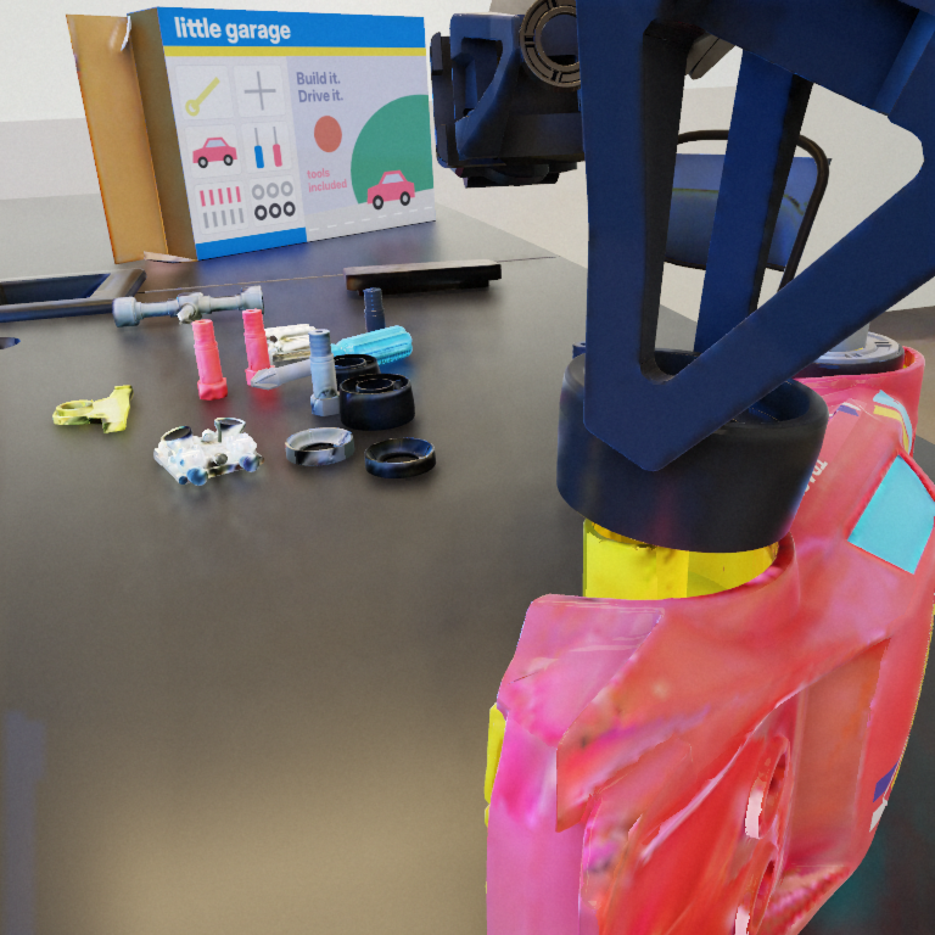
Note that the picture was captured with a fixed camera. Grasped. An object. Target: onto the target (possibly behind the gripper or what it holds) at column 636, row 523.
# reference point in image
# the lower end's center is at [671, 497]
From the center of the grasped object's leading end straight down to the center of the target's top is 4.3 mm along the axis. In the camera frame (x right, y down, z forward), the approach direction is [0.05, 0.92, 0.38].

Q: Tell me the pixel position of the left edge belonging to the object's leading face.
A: [556, 477]
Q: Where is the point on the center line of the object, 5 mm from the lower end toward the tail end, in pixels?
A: [676, 473]
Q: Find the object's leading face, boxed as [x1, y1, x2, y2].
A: [555, 452, 791, 554]
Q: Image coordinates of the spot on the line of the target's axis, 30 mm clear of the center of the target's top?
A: [641, 371]
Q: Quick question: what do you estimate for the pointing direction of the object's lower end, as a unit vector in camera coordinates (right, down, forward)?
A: [-0.09, 0.91, 0.40]
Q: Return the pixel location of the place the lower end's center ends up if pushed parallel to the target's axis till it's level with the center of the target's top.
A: [670, 517]
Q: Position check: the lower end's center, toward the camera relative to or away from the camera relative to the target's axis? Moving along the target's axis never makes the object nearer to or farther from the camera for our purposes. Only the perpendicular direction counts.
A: Away
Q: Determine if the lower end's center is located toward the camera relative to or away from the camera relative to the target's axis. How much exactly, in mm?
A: Away, 3.2 mm
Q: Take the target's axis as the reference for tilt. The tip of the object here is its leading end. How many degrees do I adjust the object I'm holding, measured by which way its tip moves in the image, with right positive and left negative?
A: 8°
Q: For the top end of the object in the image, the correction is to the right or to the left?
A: left
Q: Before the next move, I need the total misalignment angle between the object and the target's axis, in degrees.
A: 8°
